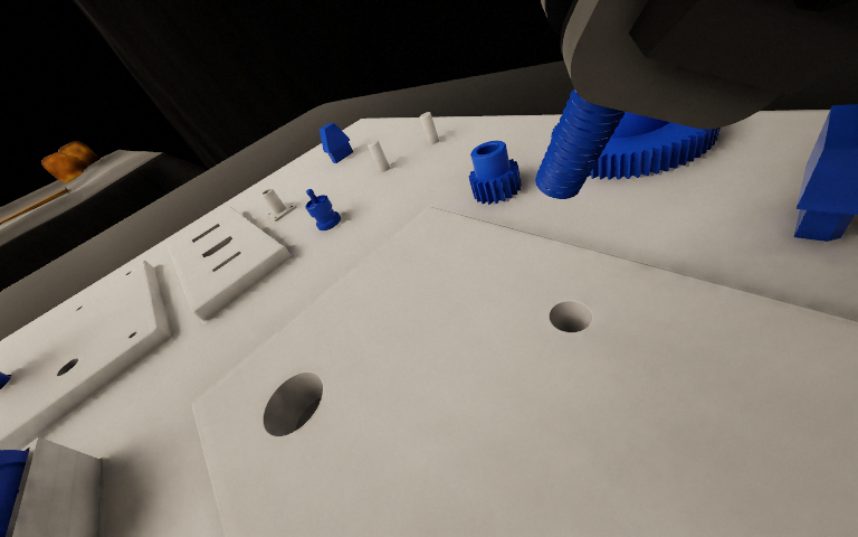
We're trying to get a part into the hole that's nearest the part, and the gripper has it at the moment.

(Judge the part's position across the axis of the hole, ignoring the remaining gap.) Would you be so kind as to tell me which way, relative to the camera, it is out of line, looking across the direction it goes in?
Away from the camera
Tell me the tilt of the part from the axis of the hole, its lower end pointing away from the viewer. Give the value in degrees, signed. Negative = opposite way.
9.0
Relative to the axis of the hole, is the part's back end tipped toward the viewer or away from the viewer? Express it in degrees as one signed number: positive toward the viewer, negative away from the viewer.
9.0
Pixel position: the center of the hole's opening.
(570, 315)
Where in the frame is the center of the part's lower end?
(556, 183)
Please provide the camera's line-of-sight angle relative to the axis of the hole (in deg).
37.8
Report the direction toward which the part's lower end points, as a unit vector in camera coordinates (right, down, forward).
[-0.07, 0.57, 0.82]
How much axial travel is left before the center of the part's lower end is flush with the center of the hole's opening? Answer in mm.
32.8 mm
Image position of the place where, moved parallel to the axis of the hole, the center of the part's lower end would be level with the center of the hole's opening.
(567, 301)
